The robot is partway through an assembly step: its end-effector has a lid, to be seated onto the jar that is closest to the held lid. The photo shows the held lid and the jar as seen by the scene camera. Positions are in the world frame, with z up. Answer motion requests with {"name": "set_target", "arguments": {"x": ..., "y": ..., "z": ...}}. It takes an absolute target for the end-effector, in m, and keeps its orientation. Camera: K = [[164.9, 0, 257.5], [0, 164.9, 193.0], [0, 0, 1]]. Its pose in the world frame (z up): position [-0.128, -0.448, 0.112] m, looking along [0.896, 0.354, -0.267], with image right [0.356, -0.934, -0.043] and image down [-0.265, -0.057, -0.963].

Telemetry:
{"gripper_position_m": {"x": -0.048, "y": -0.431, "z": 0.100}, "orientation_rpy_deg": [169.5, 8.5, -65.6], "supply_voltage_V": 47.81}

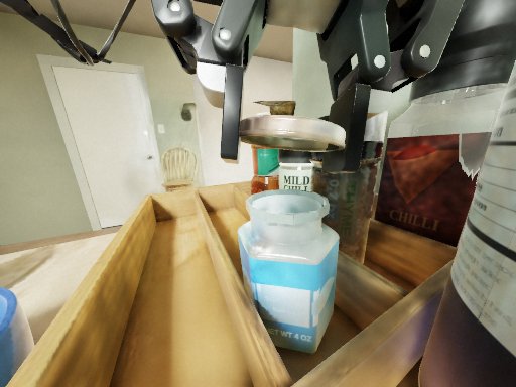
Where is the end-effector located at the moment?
{"x": -0.048, "y": -0.431, "z": 0.100}
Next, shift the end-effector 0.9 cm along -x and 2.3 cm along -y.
{"name": "set_target", "arguments": {"x": -0.057, "y": -0.454, "z": 0.100}}
